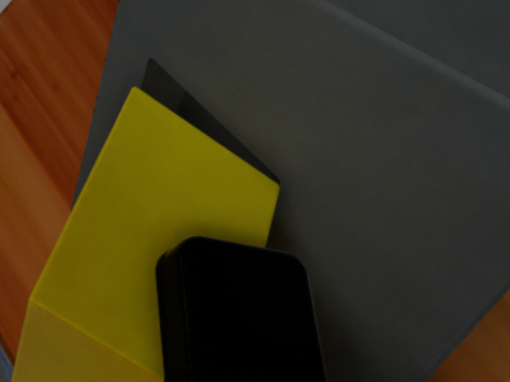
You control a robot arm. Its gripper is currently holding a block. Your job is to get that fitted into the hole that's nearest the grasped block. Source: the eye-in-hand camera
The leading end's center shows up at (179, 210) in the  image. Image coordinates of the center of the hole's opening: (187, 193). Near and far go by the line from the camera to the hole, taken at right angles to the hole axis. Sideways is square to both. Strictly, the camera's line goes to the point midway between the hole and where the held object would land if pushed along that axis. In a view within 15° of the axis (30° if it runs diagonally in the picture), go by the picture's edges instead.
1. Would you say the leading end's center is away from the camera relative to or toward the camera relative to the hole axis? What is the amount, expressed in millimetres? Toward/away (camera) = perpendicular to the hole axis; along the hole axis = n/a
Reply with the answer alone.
2 mm toward
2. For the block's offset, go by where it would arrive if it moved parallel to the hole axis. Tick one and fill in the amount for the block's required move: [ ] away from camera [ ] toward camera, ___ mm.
Away from camera, 2 mm
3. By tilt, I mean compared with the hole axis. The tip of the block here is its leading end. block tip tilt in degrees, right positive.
-14
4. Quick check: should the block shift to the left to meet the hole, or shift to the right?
It should shift to the left.
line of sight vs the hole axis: 51 degrees
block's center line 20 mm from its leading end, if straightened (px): (115, 292)
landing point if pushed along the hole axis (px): (196, 189)
